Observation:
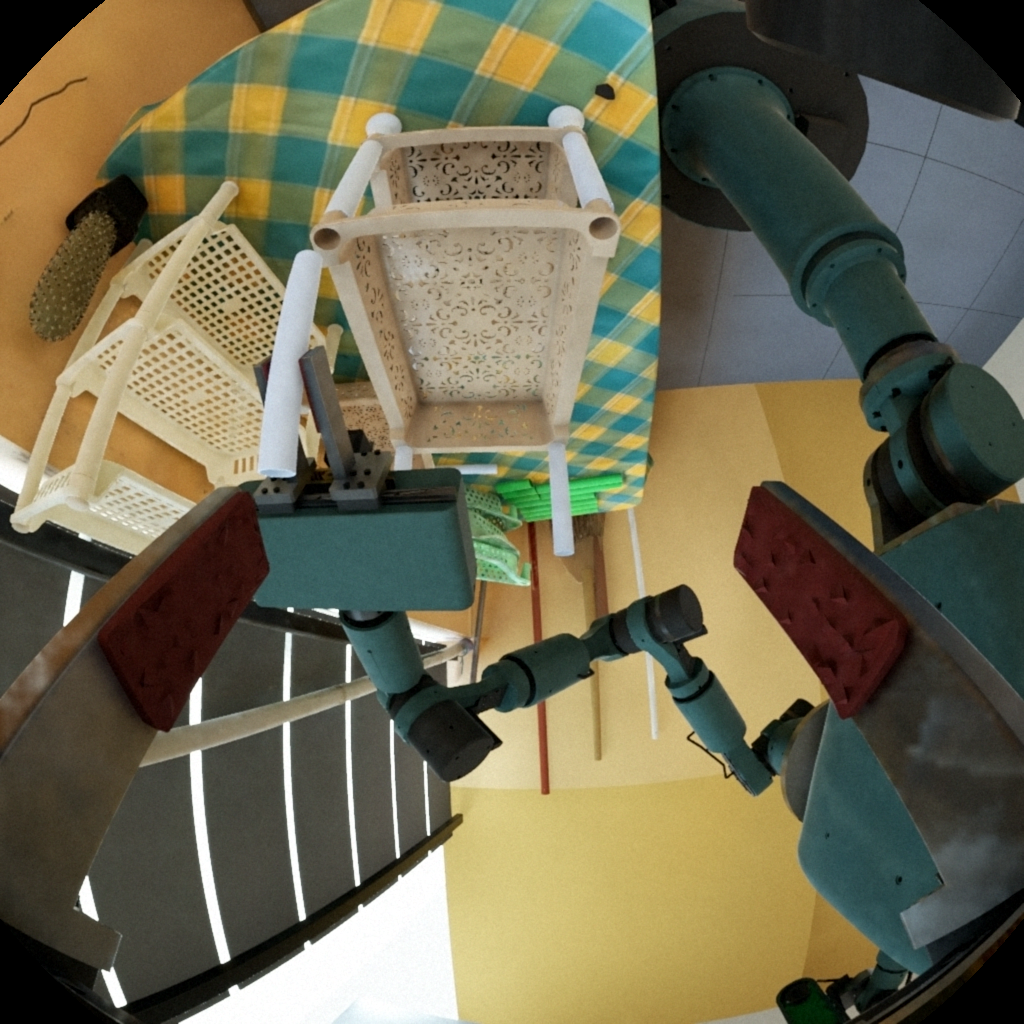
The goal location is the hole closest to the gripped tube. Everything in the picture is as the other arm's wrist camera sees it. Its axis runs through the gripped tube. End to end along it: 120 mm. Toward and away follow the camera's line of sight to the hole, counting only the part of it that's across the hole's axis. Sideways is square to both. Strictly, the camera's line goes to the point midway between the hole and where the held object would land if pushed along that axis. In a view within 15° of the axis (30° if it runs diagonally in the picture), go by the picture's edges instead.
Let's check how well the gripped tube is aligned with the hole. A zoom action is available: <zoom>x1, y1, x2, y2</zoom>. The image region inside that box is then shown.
<zoom>210, 190, 390, 370</zoom>
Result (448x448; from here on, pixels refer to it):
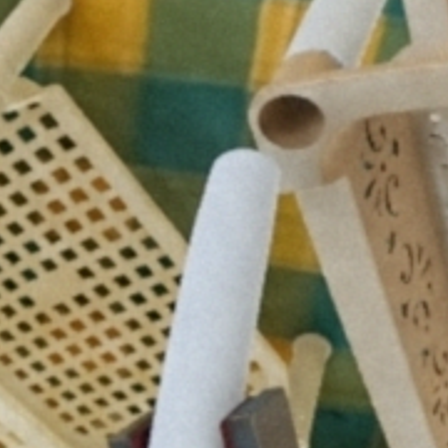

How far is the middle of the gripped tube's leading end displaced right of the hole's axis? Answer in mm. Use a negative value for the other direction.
-5.2

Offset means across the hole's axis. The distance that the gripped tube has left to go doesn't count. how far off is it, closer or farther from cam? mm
farther, 4.3 mm

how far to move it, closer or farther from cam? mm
closer, 4.3 mm

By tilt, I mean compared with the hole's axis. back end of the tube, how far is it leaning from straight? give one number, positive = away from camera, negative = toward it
+12°

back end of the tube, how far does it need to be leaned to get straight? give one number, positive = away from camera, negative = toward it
-12°

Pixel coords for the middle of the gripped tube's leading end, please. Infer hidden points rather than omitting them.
(247, 170)

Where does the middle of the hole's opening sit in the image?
(291, 122)

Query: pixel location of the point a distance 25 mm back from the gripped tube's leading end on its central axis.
(226, 261)

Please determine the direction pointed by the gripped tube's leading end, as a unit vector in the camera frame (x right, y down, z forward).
[-0.02, -0.99, 0.13]

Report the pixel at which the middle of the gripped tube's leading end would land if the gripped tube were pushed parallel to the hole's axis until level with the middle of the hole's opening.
(265, 128)
